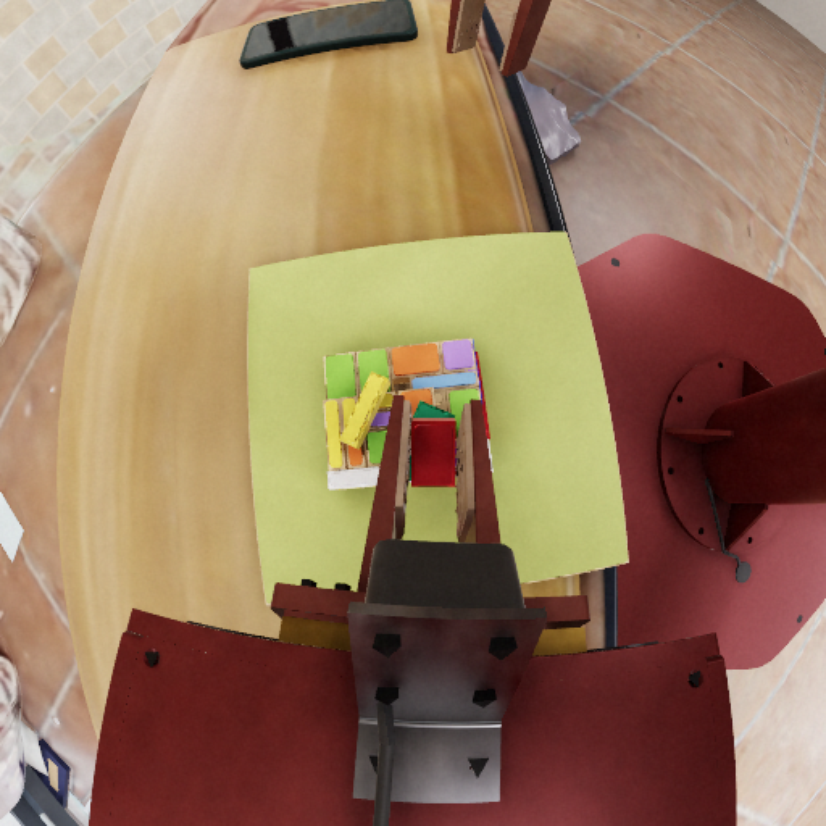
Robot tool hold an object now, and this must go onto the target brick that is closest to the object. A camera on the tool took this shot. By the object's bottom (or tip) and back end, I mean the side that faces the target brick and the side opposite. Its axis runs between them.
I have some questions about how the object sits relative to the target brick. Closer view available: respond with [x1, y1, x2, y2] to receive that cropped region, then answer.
[340, 350, 520, 530]
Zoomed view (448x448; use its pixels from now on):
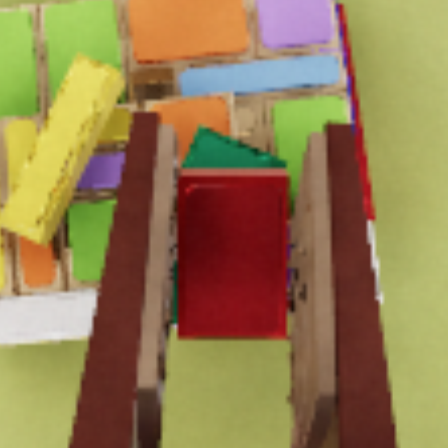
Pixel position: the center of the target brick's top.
(204, 229)
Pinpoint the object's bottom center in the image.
(232, 247)
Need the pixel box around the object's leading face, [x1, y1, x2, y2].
[178, 169, 284, 323]
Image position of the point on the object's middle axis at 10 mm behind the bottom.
(233, 259)
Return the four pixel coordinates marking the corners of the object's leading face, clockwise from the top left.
(178, 169), (284, 169), (283, 322), (180, 323)
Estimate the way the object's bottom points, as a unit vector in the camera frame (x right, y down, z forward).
[0.03, -0.09, 1.00]
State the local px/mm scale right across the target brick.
6.3
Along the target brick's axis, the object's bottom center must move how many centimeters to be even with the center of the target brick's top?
Hard to tell when looking along the axis: roughly 0.3 to 2.2 cm. A look from the side would settle it.
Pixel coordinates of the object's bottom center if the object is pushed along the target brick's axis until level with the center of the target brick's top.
(231, 252)
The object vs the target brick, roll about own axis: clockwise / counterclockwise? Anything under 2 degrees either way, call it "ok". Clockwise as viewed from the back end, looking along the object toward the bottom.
Counterclockwise
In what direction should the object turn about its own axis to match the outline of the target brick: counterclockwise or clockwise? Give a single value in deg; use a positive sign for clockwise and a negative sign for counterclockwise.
24
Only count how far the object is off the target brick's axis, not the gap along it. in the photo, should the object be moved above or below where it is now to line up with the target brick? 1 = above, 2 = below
1
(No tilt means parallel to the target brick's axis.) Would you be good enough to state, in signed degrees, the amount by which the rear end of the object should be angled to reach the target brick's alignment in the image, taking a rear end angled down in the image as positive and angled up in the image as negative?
-15°
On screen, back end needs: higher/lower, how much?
Higher, 15°
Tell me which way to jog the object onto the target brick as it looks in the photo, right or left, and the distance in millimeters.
Left, 4 millimeters
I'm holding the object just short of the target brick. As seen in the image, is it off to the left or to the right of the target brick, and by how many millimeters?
To the right, 4 mm
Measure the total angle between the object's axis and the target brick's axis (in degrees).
15
